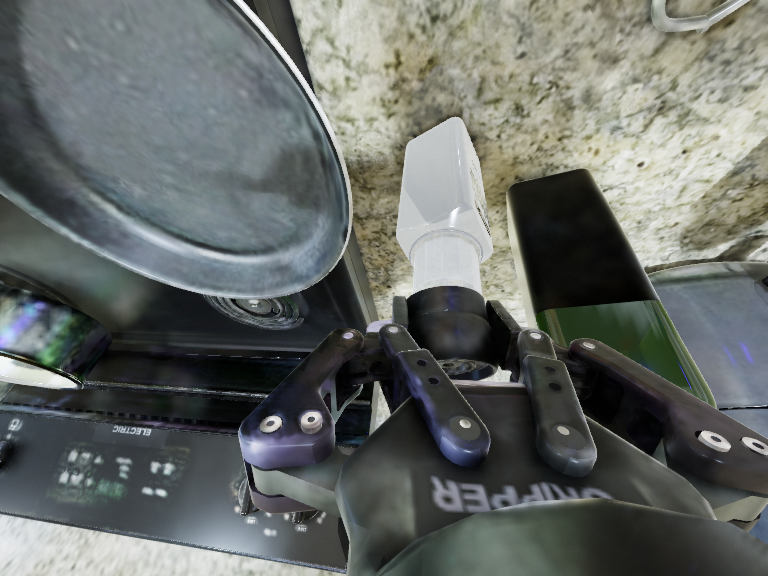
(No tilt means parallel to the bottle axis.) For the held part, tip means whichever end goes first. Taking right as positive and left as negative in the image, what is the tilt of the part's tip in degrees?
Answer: -4°

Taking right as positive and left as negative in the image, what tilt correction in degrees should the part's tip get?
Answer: 4°

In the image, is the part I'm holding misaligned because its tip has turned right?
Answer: No

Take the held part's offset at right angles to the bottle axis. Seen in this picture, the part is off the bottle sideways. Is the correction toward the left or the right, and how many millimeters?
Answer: Toward the right, 1.9 mm

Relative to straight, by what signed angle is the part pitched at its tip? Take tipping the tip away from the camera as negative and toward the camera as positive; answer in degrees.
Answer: +6°

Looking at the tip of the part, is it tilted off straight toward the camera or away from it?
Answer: Toward
